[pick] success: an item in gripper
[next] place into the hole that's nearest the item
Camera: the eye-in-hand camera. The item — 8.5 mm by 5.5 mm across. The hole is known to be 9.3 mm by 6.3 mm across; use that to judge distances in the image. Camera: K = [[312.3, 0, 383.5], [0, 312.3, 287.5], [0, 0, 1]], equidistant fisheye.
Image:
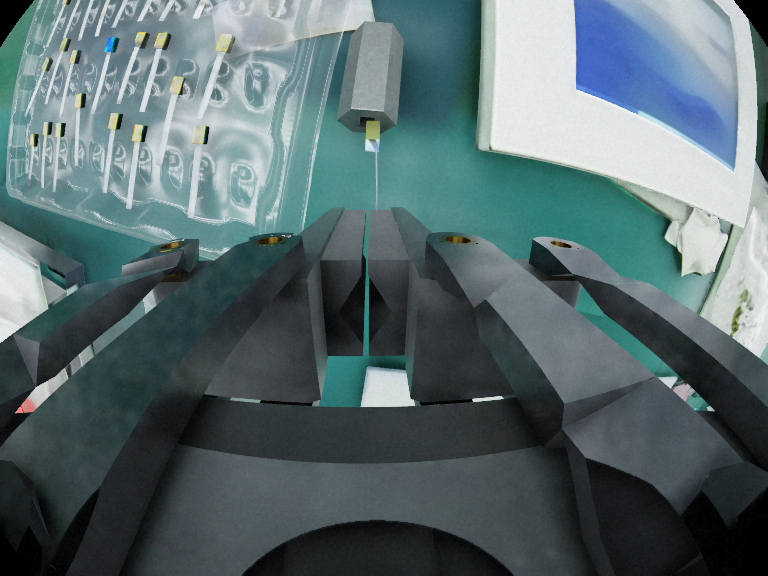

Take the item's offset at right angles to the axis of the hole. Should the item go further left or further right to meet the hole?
left

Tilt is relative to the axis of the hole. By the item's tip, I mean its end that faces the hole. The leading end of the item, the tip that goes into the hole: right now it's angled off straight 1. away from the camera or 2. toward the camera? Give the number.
1

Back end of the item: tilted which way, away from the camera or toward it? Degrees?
Toward the camera, 20°

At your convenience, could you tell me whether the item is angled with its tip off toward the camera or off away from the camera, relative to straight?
Away

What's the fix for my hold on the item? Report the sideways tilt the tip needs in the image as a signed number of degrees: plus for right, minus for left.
3°

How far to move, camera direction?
1.4 mm toward the camera.

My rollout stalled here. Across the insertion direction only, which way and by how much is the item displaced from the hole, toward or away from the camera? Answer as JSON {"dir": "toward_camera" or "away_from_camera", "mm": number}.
{"dir": "away_from_camera", "mm": 1.4}

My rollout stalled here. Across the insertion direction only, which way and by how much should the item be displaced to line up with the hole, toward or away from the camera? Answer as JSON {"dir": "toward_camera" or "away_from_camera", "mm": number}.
{"dir": "toward_camera", "mm": 1.4}
